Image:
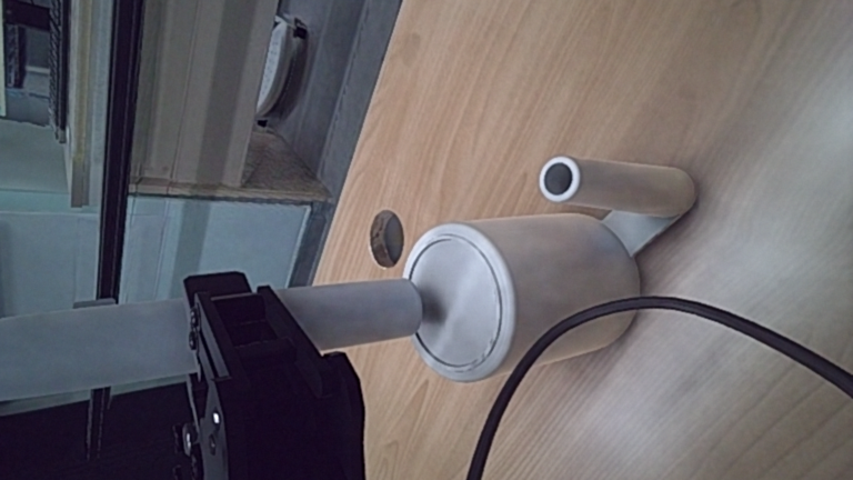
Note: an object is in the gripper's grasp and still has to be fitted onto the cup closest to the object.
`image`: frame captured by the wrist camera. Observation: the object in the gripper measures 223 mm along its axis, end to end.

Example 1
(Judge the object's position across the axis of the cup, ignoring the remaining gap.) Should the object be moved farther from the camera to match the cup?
No
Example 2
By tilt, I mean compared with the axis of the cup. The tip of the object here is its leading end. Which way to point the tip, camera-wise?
Away from the camera.
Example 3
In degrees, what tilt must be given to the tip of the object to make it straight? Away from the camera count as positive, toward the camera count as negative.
+11°
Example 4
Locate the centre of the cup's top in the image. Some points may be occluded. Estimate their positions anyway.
[449, 302]
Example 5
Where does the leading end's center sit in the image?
[409, 306]
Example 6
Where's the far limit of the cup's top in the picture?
[400, 308]
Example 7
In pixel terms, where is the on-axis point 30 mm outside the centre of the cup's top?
[390, 310]
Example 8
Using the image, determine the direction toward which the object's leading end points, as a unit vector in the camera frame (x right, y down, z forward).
[0.85, -0.03, 0.52]
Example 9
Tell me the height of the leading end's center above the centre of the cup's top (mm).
11 mm
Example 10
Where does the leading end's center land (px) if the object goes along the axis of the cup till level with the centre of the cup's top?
[428, 303]
